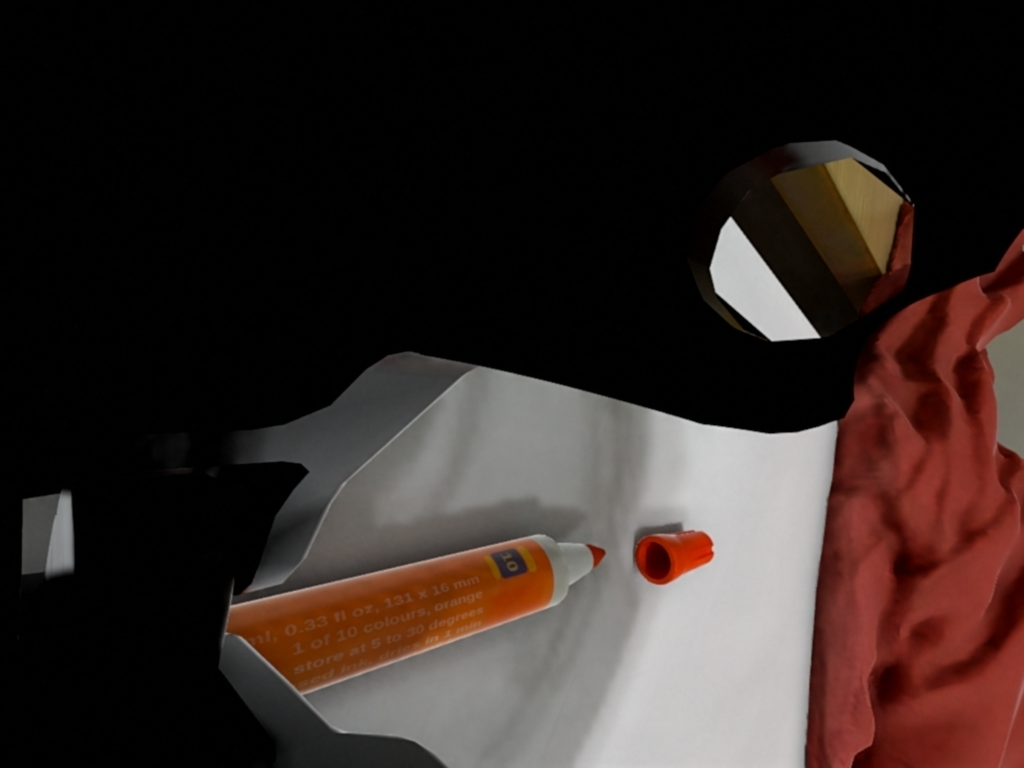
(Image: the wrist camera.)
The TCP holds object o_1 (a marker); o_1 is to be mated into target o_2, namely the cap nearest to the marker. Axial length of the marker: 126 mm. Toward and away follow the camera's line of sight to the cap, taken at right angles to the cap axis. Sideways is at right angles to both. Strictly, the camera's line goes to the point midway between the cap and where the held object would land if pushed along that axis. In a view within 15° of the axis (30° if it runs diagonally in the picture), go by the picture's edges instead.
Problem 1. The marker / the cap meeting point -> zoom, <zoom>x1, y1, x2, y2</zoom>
<zoom>520, 430, 750, 660</zoom>
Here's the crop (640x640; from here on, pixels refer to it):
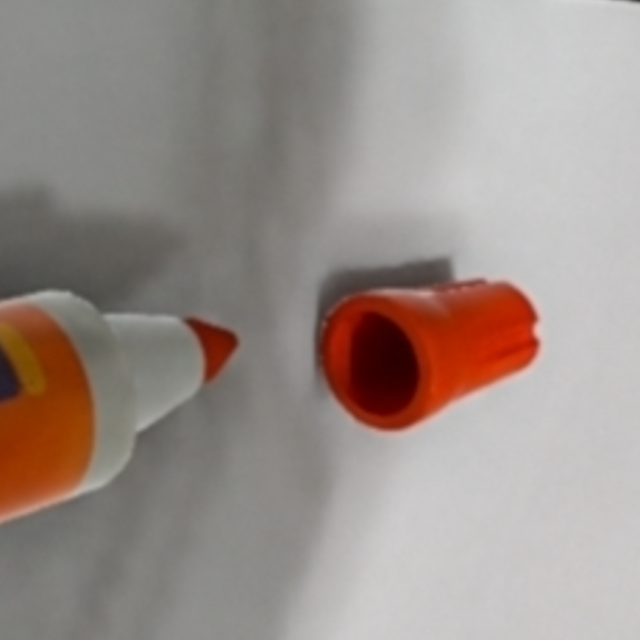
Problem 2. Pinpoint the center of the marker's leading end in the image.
[235, 339]
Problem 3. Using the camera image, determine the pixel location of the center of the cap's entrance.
[373, 363]
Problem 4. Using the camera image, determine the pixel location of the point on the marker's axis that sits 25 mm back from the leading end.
[44, 395]
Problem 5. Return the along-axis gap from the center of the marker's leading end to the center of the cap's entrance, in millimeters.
27.8 mm
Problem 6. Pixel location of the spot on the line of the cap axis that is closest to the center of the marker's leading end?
[213, 412]
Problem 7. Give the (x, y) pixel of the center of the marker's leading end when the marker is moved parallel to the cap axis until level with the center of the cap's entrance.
[394, 298]
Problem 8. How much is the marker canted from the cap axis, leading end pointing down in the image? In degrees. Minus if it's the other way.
-1.0
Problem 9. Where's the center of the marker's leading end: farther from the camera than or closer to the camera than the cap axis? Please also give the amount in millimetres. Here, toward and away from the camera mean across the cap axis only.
closer, 5.4 mm
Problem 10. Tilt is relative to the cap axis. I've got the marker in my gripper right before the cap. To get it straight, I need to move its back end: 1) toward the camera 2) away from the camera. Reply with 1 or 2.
1
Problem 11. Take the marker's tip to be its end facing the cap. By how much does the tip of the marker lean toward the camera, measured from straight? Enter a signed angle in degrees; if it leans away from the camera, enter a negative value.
2.6°
